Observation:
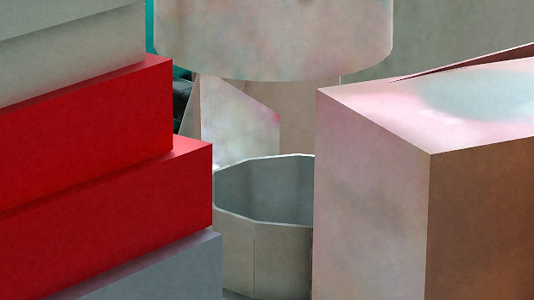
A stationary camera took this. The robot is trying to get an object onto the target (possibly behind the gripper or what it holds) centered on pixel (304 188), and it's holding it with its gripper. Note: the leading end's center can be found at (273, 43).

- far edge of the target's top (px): (304, 153)
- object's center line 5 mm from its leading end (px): (273, 24)
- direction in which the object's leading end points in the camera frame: [-0.01, 0.93, 0.37]
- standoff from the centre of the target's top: 3.48 cm
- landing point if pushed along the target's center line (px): (271, 170)
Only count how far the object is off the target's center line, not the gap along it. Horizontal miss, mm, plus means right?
-8.6 mm
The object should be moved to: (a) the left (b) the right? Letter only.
b
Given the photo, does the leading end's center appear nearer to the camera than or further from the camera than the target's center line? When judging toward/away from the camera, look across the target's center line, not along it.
further
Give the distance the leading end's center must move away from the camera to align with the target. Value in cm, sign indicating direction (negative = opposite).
-1.36
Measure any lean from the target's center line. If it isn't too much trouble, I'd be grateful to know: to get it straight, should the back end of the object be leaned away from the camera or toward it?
Away
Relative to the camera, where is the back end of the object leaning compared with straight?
Toward the camera
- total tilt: 2°
